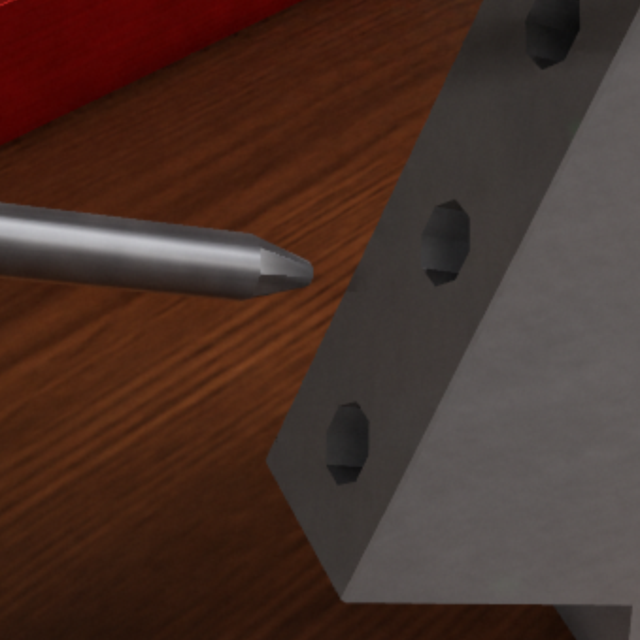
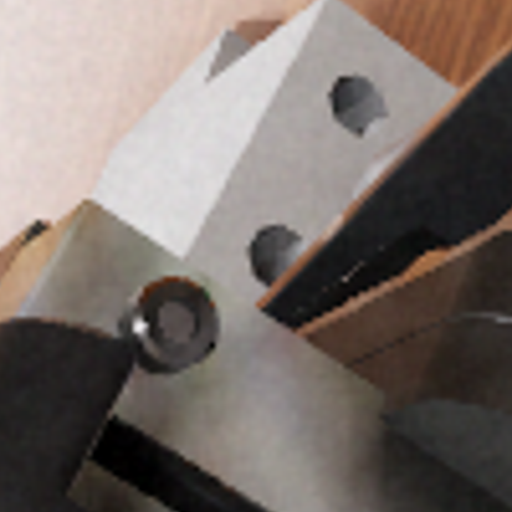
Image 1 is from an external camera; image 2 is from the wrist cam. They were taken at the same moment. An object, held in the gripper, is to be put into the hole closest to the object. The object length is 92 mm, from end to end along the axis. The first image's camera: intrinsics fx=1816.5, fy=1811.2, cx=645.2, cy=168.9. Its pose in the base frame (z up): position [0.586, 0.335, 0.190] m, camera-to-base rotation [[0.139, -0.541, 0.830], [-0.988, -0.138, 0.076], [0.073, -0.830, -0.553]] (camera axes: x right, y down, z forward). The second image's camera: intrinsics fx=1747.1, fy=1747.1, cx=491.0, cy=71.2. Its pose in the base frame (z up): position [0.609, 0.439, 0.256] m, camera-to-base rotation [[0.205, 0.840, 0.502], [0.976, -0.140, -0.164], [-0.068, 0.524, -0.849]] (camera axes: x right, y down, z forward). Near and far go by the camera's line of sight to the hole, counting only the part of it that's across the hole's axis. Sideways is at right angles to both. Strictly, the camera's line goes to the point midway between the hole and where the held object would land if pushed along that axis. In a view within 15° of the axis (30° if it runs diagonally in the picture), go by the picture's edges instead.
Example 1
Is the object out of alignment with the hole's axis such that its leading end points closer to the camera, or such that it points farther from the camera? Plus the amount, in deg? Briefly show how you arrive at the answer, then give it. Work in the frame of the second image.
Leading end at (360, 196)
10 mm back along its center line: (400, 172)
If it were straight, that would be at (400, 173)
The difference has a component of 0.9 px farther from the camera
At about 6.4 px/mm, that's 0.9 / 6.4 = 0.1 mm
Its tail end leans asin(0.1 / 10) = 1° that way, so its leading end points closer to the camera
Answer: 1 degree closer
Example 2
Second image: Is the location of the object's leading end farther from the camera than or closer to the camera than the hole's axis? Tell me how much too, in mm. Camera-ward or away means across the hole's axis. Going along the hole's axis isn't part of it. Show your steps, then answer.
The second image: leading end at (360, 196), hole at (279, 258)
The first image: leading end at (309, 274), hole at (445, 242)
Let g be the gap along the axis, d the offset away from the second image's camera, and s the offset downward in the second image
s ≈ -2.0 mm
In the second image it looks 13.0 mm out along the axis: 0.53 g + 0.85 d + 0.01 s = 13.0
In the first image it looks 13.5 mm out along the axis: 0.83 g + 0.47 d + 0.29 s = 13.5
Solving: g = 12.8 mm, d = 7.3 mm
Answer: 7.3 mm farther
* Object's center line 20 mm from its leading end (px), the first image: (130, 254)
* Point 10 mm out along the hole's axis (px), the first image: (365, 229)
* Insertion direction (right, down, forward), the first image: [0.75, 0.16, 0.64]
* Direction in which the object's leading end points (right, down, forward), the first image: [0.76, 0.13, 0.64]
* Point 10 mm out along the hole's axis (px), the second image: (316, 238)
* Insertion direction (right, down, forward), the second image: [-0.56, 0.33, 0.76]
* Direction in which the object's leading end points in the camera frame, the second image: [-0.56, 0.36, 0.75]
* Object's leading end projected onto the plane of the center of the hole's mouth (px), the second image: (313, 222)
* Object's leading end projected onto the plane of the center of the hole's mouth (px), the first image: (410, 289)
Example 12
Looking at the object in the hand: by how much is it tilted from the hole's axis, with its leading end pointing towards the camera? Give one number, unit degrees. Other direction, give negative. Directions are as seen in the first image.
0
